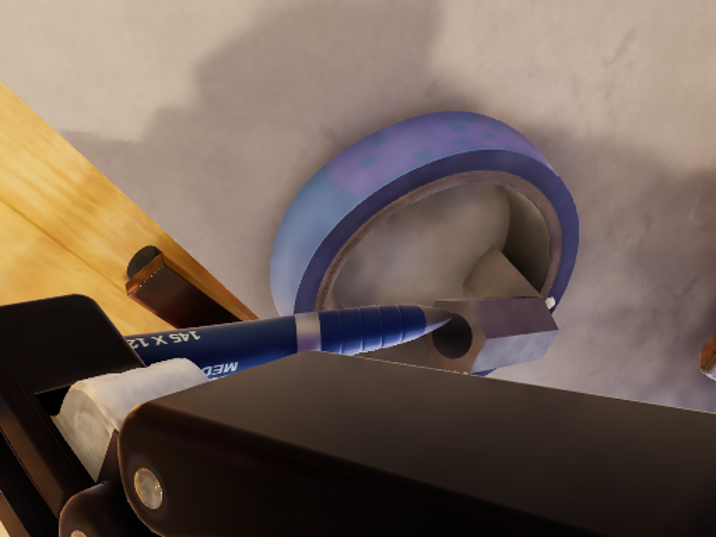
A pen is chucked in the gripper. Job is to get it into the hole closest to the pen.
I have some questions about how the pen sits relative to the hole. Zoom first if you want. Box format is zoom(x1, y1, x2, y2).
zoom(350, 230, 530, 410)
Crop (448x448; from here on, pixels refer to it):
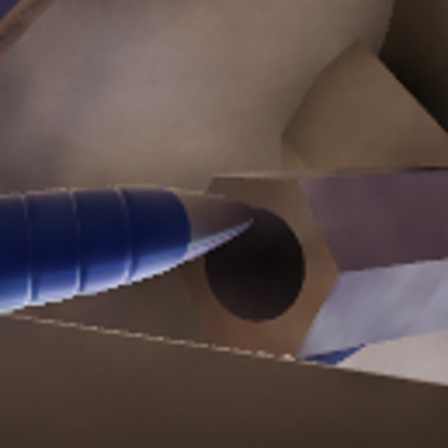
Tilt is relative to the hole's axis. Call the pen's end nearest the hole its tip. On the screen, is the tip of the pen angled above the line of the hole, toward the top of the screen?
Yes
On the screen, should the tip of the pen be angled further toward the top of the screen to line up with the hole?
No
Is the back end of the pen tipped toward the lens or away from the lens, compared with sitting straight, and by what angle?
Away from the lens, 4°
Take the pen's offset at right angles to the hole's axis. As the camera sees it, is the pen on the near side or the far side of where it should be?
the near side
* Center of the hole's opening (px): (253, 264)
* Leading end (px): (244, 214)
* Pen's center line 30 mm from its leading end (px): (48, 245)
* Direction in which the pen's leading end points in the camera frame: [0.72, -0.05, 0.69]
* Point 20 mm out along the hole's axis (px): (141, 277)
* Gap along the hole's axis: 2.7 mm
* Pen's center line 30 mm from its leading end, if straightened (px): (63, 228)
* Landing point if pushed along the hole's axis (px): (258, 213)
